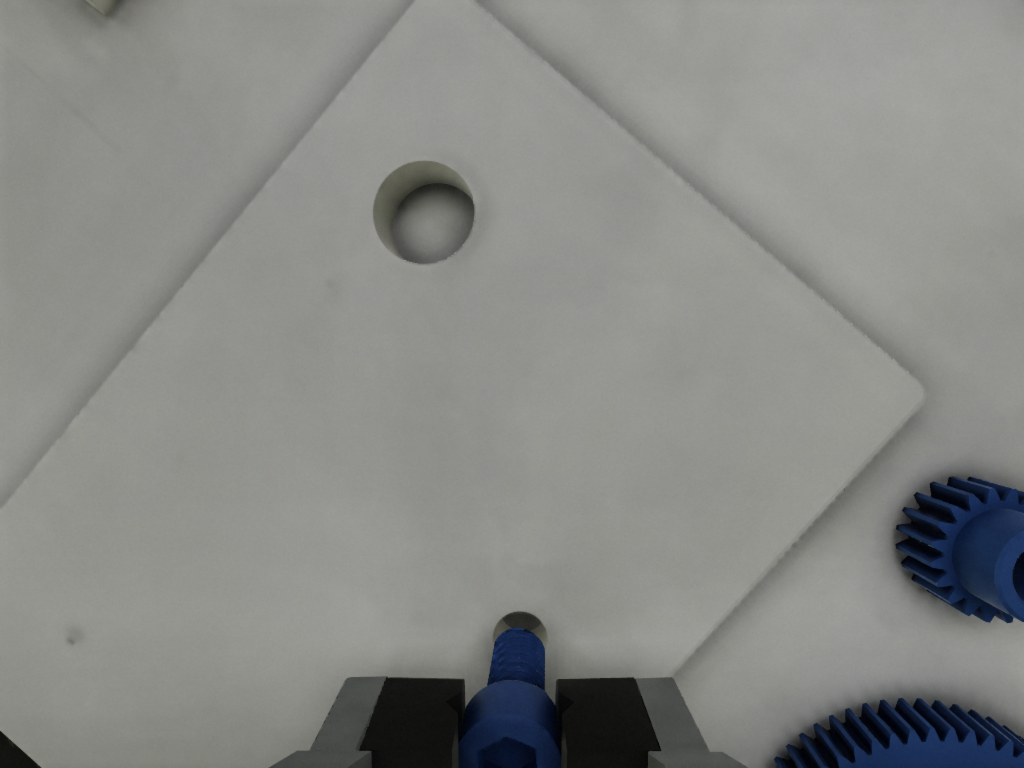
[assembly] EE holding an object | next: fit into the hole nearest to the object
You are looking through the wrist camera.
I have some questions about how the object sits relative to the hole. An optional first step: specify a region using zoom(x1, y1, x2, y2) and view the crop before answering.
zoom(360, 498, 630, 768)
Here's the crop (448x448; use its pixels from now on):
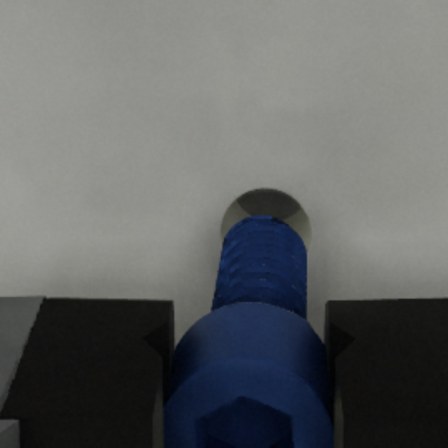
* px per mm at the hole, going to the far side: 9.7
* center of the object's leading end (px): x=264, y=255
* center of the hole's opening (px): x=265, y=233
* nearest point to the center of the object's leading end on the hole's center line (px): x=263, y=264
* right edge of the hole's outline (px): x=310, y=238
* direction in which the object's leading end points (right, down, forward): [0.06, -0.06, 1.00]
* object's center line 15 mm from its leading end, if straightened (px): x=256, y=338
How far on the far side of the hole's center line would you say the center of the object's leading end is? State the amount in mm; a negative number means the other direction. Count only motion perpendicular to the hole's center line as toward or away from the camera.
-0.9
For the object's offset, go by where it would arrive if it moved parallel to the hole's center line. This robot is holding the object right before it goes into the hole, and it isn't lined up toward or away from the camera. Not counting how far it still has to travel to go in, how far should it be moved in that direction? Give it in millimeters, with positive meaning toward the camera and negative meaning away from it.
-0.9 mm
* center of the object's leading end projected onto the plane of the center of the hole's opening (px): x=267, y=224
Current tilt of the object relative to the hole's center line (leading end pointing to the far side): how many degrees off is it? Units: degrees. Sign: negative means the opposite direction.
-1.4
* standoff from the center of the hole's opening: 6.8 mm
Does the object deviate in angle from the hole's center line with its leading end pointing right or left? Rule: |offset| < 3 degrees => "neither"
neither
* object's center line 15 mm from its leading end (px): x=255, y=342
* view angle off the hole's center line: 23.7 degrees
